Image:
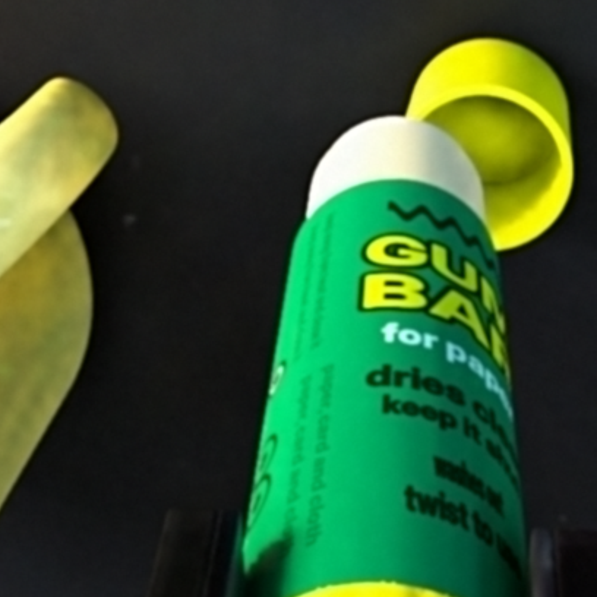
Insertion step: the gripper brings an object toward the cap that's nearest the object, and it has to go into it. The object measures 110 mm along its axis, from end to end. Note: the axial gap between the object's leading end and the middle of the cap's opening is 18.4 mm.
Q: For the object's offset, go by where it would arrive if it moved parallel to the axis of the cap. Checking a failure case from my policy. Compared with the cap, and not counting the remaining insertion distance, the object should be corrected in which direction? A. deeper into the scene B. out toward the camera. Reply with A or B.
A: A
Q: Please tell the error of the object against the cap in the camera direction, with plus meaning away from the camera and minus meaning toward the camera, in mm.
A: -2.4 mm
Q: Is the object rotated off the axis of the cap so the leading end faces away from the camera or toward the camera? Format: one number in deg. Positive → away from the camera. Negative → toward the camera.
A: -6
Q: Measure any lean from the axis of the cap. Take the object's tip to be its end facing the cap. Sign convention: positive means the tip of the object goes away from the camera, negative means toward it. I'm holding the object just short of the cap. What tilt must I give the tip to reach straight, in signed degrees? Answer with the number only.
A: 6
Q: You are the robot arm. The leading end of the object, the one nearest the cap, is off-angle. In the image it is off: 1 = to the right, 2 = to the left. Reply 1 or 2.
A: 2
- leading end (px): (397, 184)
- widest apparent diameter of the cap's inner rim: 160 px
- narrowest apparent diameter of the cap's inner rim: 145 px
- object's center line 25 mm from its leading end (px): (394, 274)
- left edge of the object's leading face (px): (321, 172)
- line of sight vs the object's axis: 30°
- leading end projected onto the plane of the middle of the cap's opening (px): (409, 140)
